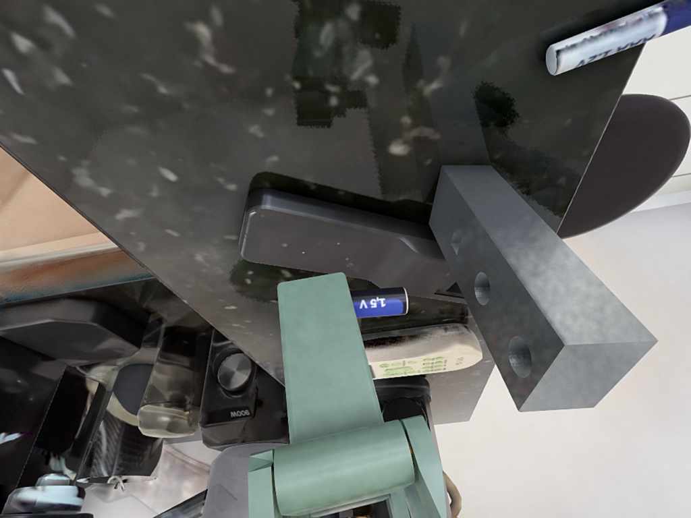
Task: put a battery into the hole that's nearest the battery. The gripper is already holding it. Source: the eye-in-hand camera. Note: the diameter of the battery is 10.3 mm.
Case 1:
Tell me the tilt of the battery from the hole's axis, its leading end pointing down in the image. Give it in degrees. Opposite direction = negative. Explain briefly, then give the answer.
Leading end at (405, 300)
10 mm back along its center line: (379, 302)
If it were straight, that would be at (379, 301)
The difference has a component of 1.1 px down in the image
At about 2.73 px/mm, that's 1.1 / 2.73 = 0.4 mm
Its back end leans asin(0.4 / 10) = 2° that way, so its leading end points up in the image
Final answer: -2
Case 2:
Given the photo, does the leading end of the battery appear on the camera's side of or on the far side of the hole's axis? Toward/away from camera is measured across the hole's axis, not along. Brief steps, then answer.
Leading end at (405, 300), hole at (482, 288)
Gap along the axis ≈ 28.8 mm
Pushed straight in, it lands at (480, 298)
Its miss has a component of 1.8 px away from the camera
Scale that way ≈ 1.25 px/mm
Offset = 1.8 / 1.25 = 1.4 mm
Final answer: Far side
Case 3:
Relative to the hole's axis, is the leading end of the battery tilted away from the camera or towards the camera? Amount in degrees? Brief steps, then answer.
If it were straight, the battery would be seen about 76° from end-on
It's seen about 78° from end-on
Its back end leans 78 - 76 = 2° away from the camera, so its leading end points towards the camera
Final answer: 2 degrees towards
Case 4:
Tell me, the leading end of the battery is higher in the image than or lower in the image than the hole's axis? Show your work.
Leading end at (405, 300), hole at (482, 288)
Gap along the axis ≈ 28.8 mm
Pushed straight in, it lands at (480, 298)
Its miss has a component of 9.5 px down in the image
Scale that way ≈ 2.68 px/mm
Offset = 9.5 / 2.68 = 3.5 mm
Final answer: Lower
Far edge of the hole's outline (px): (474, 289)
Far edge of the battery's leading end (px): (403, 300)
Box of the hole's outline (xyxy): [474, 272, 490, 305]
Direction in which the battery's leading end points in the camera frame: [1.00, -0.07, 0.04]
